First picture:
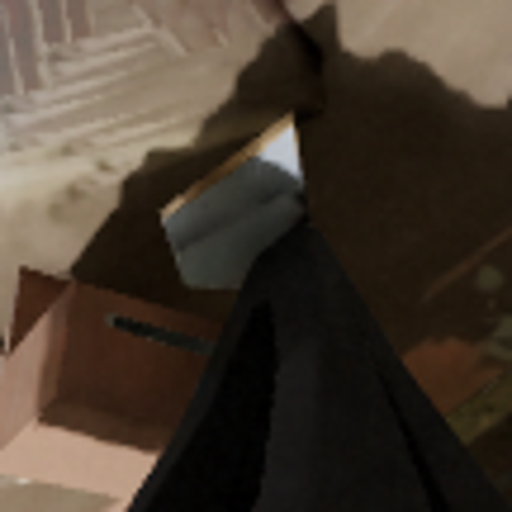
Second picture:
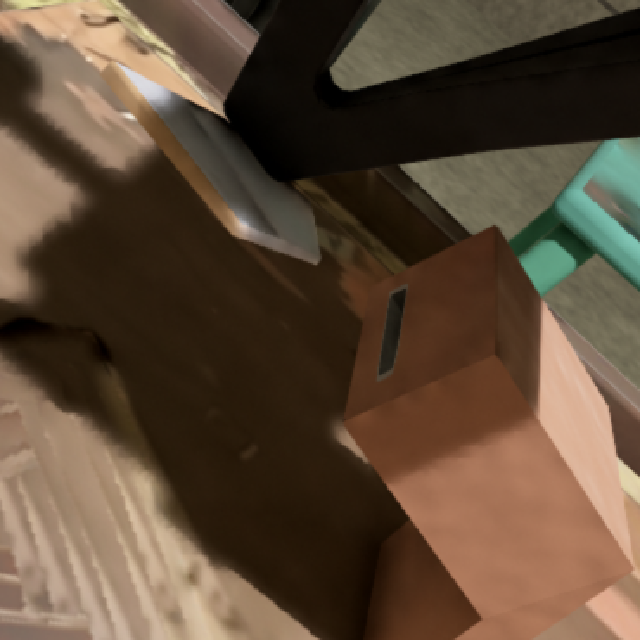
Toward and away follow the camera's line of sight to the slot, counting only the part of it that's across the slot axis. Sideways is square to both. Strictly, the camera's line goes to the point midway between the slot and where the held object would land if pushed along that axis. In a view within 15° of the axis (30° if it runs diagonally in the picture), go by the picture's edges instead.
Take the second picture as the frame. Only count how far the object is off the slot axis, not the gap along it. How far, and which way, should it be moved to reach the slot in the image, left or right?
2.4 mm right
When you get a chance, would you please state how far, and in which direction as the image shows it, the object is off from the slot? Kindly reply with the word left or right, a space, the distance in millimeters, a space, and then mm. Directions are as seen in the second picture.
left 2.4 mm
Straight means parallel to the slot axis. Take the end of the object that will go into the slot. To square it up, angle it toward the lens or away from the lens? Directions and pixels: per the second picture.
Toward the lens
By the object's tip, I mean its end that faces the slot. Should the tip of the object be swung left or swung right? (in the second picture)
It should be swung left.
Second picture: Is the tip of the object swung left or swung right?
It's swung right.
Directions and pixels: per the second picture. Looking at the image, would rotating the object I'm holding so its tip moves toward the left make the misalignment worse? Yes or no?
No
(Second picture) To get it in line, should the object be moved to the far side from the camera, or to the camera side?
To the far side from the camera, 3.1 mm.
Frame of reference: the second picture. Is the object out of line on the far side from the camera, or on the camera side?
On the camera side, 3.1 mm.
